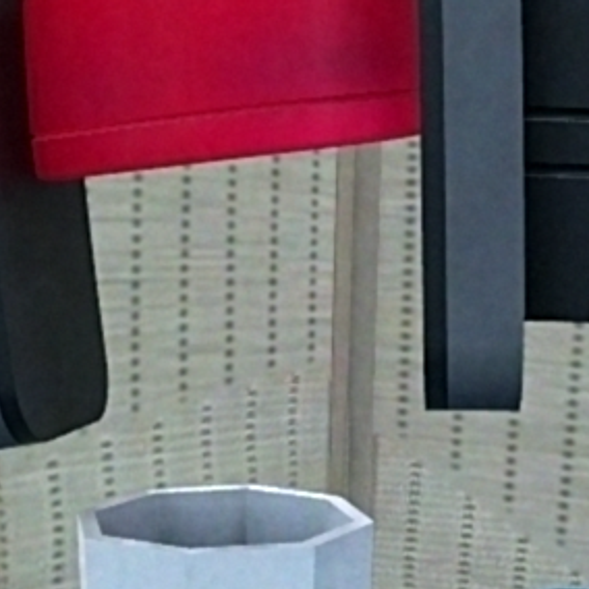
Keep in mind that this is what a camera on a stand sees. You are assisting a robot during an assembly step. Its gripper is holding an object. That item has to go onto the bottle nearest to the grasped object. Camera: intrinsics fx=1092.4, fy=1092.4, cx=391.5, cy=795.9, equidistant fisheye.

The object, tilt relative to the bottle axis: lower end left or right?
right
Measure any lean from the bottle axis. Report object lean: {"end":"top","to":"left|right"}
{"end":"top","to":"left"}
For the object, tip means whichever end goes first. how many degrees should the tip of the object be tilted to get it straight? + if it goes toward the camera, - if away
+9°
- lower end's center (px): (233,146)
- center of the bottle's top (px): (221,514)
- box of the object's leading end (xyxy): [37, 127, 431, 180]
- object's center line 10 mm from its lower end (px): (221,25)
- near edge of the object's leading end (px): (238,159)
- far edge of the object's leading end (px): (229,137)
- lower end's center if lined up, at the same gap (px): (227,147)
